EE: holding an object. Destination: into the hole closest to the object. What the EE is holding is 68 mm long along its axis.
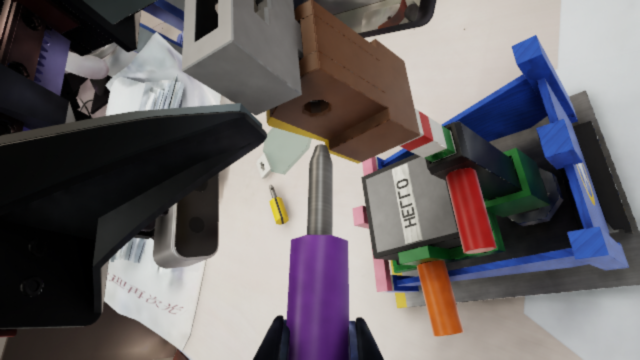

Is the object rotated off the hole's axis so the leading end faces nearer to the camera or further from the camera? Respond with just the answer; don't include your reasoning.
Further

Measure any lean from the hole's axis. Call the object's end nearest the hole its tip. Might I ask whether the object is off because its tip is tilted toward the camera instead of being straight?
No

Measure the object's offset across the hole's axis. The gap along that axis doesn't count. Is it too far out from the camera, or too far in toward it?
Too far out from the camera, 4 mm.
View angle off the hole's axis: 57.7 degrees
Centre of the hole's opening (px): (316, 108)

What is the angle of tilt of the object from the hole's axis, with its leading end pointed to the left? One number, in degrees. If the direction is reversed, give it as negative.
-6.3

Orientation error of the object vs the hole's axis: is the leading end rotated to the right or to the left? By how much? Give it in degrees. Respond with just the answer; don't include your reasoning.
Right, 6.3 degrees
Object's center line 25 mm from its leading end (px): (319, 225)
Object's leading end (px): (321, 146)
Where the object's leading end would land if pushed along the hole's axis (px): (317, 115)
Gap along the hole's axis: 0.011 m
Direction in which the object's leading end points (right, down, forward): [0.02, -0.90, 0.44]
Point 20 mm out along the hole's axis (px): (323, 168)
